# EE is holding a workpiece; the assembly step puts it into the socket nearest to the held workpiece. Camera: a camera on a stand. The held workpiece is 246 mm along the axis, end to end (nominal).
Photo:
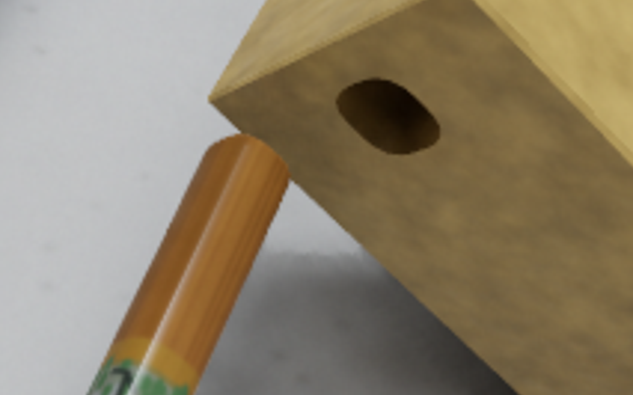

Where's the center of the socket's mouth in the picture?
x=388, y=117
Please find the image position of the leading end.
x=251, y=159
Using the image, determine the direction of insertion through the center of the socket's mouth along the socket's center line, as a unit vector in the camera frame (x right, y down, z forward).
[0.42, -0.75, 0.50]
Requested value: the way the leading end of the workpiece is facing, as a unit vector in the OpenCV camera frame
[0.36, -0.76, 0.54]
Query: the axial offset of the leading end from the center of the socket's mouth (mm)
6.7 mm
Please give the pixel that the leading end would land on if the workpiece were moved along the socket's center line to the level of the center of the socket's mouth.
x=284, y=100
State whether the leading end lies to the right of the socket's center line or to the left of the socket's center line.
left
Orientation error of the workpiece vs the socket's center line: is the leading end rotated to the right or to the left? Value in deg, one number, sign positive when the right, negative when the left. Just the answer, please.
-4
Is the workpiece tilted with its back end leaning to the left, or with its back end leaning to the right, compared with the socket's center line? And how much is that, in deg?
right, 4°
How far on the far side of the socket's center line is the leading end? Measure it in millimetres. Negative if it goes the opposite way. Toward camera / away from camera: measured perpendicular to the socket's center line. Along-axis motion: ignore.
4.6
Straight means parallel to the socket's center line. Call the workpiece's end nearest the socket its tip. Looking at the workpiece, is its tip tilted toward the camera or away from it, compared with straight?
away
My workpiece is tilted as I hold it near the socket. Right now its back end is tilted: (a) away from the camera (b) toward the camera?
b
